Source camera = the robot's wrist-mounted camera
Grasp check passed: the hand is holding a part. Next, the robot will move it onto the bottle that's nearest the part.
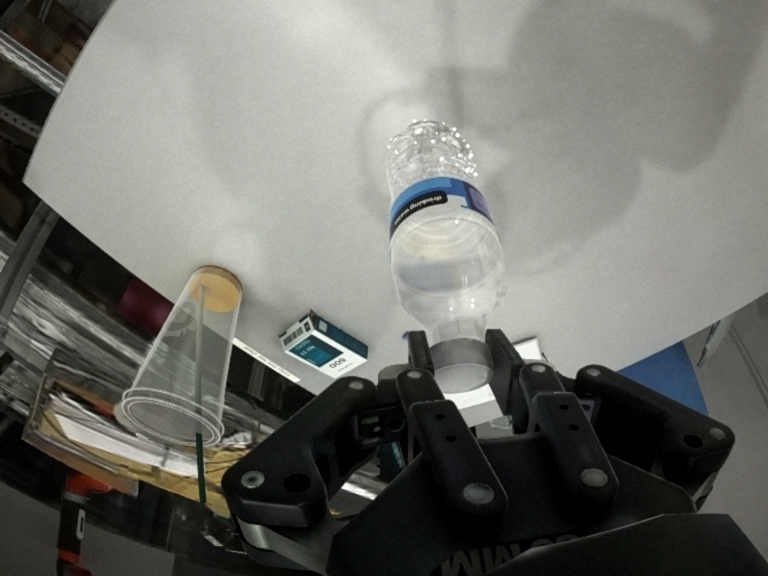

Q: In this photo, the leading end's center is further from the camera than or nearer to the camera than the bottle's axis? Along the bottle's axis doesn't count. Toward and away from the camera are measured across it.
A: nearer
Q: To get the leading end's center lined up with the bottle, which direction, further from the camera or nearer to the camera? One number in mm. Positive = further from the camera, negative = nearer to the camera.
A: +6.3
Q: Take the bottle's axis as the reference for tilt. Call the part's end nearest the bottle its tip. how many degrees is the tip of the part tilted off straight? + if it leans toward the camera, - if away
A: +6°
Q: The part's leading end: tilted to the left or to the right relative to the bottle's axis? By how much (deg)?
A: right, 1 degree
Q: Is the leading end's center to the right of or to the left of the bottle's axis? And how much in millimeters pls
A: left, 2.7 mm
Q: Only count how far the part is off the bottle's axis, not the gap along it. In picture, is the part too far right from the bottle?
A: No
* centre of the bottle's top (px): [461, 349]
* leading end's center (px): [456, 354]
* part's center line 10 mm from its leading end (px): [458, 376]
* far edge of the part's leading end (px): [458, 369]
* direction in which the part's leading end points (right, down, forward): [-0.01, -0.78, 0.62]
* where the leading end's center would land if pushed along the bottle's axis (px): [454, 341]
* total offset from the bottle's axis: 6.9 mm
